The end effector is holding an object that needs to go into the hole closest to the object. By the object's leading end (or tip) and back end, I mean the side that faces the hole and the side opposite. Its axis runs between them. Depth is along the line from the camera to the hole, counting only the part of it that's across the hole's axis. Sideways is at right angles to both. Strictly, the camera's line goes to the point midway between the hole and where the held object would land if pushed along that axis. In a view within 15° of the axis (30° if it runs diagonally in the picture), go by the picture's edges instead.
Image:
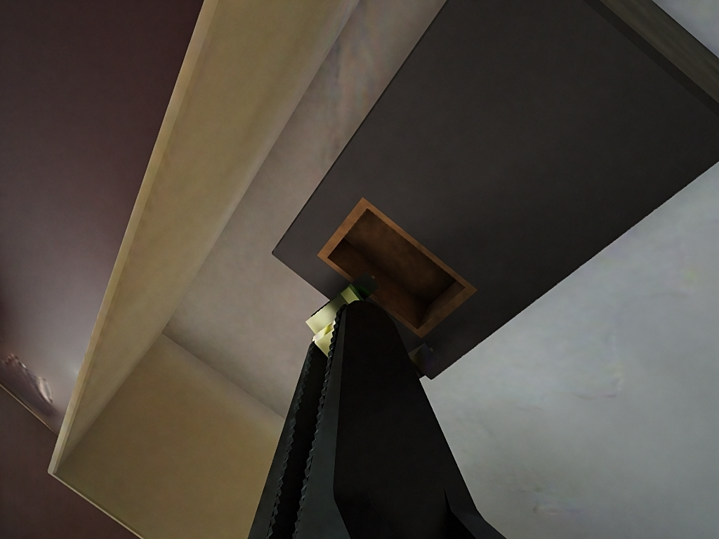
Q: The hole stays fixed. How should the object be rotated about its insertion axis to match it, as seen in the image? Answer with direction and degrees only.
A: counterclockwise 7 degrees
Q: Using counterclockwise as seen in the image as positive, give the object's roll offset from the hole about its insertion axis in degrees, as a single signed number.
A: -7
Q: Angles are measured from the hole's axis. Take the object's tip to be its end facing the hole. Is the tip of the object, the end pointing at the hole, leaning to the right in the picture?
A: Yes
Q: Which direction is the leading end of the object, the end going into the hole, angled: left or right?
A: right
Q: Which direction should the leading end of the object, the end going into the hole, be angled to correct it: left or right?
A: left
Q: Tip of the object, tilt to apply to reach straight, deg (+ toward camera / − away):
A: 3°
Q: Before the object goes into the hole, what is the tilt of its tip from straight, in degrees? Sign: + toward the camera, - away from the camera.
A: -3°
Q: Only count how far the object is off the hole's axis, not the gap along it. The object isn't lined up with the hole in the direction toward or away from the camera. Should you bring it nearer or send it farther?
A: Nearer
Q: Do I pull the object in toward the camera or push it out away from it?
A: Pull it in toward the camera, 8 mm.
